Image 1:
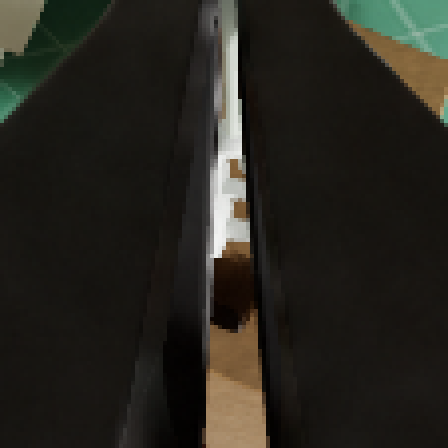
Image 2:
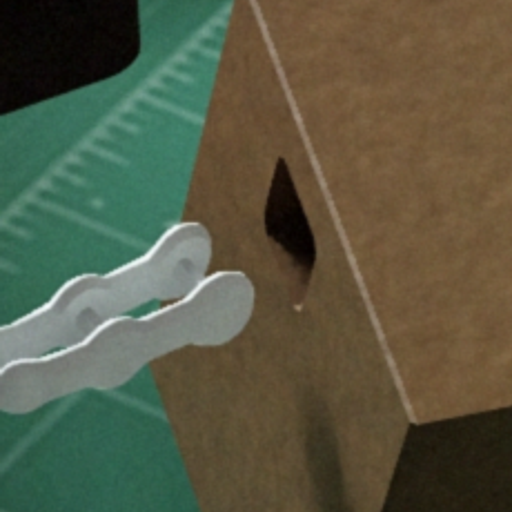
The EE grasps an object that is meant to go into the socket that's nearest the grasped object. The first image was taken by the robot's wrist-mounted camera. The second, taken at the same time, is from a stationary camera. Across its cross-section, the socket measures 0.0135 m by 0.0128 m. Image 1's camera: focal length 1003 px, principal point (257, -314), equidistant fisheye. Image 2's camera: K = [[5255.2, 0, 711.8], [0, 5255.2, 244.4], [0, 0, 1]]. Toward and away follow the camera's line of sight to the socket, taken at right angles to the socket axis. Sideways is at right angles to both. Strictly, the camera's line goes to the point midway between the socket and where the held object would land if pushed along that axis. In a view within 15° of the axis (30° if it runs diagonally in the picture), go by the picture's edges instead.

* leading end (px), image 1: (245, 242)
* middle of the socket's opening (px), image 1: (220, 285)
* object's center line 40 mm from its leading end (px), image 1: (226, 102)
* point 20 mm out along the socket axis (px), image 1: (243, 238)
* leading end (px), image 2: (231, 272)
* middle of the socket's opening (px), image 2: (289, 235)
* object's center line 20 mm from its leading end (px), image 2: (67, 340)
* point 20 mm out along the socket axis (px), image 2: (104, 269)
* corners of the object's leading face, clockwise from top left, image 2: (207, 214), (261, 276), (255, 330), (202, 267)
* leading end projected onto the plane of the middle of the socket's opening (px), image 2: (278, 263)
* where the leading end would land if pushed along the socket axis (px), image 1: (239, 254)
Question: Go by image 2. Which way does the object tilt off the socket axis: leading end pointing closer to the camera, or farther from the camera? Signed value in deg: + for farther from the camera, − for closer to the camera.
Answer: 9
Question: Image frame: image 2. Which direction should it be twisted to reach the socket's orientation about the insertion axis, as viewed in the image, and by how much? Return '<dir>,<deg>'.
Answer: clockwise,11
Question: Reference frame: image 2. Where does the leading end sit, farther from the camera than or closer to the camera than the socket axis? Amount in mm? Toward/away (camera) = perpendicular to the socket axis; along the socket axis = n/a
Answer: farther, 5.8 mm
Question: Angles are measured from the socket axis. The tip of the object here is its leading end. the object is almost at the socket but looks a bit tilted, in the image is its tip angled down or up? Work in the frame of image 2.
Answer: its tip is angled up.
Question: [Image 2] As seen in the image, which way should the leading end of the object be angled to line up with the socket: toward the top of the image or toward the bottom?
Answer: bottom
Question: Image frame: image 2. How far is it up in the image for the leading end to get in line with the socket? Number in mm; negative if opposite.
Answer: 2.7
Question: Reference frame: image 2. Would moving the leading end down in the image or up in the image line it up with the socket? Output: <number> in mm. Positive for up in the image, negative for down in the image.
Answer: 2.7
